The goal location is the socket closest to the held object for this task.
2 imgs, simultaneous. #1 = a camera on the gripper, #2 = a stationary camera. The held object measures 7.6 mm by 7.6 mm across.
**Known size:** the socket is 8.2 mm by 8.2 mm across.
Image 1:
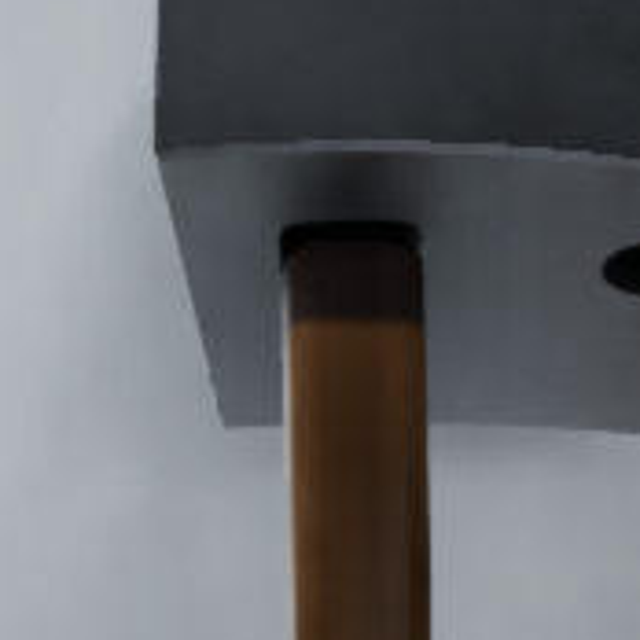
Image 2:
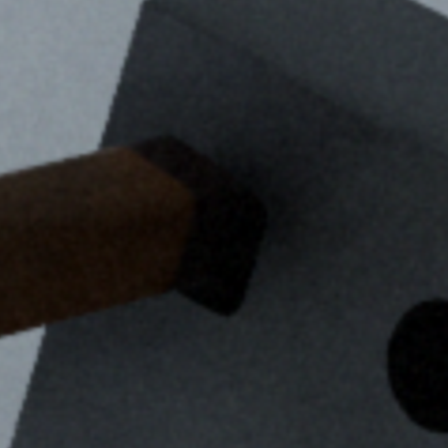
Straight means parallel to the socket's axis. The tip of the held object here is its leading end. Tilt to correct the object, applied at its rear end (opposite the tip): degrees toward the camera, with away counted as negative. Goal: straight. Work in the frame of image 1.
6.5°

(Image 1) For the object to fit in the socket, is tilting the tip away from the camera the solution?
Yes

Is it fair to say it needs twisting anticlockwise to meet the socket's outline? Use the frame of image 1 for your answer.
Yes

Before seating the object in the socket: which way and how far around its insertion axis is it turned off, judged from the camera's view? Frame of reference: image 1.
clockwise 4.6°

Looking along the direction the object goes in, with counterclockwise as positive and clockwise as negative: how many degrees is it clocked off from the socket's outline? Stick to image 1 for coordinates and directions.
-4.6°

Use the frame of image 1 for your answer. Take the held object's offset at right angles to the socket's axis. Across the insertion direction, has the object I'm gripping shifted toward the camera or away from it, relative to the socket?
It has shifted toward the camera.
